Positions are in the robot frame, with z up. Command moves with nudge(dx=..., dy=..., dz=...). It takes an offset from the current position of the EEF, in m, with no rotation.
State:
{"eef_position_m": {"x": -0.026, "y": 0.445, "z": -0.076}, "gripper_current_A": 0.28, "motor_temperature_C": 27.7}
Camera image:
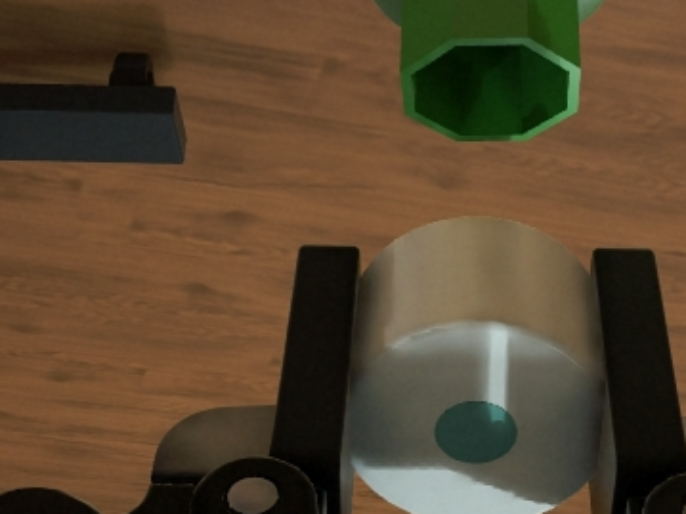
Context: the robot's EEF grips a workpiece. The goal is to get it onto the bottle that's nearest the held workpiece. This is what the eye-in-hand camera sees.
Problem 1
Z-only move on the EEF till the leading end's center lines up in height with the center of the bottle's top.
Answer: nudge(dx=0.000, dy=0.000, dz=-0.032)
